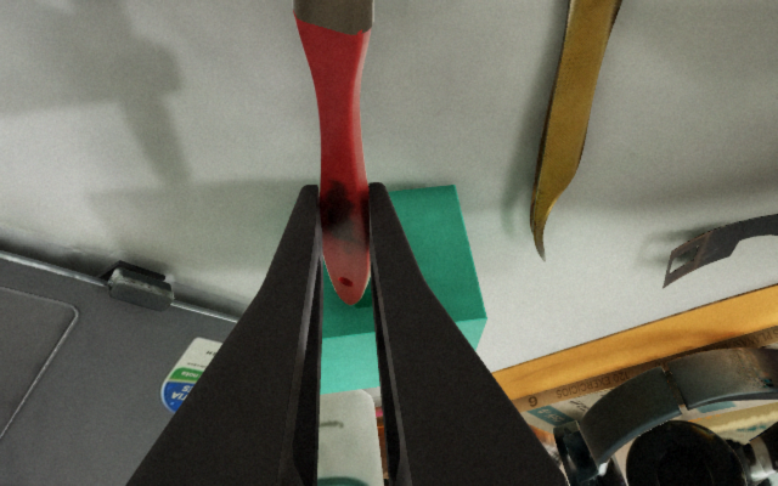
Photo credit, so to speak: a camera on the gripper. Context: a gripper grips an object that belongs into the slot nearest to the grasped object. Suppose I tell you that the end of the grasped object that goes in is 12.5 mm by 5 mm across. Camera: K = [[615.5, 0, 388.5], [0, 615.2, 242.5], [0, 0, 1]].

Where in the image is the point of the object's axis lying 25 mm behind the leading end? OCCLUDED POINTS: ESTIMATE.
(348, 253)

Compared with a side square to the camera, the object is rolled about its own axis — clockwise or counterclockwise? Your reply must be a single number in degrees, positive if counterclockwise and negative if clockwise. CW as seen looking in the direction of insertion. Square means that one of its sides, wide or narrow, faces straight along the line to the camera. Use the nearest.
-26.4

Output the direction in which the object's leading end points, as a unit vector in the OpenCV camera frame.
[-0.02, 0.51, 0.86]

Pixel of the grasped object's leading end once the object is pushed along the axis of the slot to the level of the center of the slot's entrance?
(351, 301)

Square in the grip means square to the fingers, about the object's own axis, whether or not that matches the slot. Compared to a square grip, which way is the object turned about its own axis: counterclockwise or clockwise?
Clockwise

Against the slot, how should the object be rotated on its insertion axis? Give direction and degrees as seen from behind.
Anticlockwise 29.2°

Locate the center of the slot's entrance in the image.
(375, 297)

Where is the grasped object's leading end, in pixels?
(351, 298)

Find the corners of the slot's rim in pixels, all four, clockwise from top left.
(352, 291), (397, 285), (400, 303), (354, 308)

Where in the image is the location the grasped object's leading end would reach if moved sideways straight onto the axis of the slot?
(375, 293)

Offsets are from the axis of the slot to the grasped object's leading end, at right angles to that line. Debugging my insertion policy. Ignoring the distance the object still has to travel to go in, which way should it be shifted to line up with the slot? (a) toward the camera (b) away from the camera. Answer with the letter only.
b

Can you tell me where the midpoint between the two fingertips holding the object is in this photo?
(344, 198)

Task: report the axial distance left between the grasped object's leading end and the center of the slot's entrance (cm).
0.21
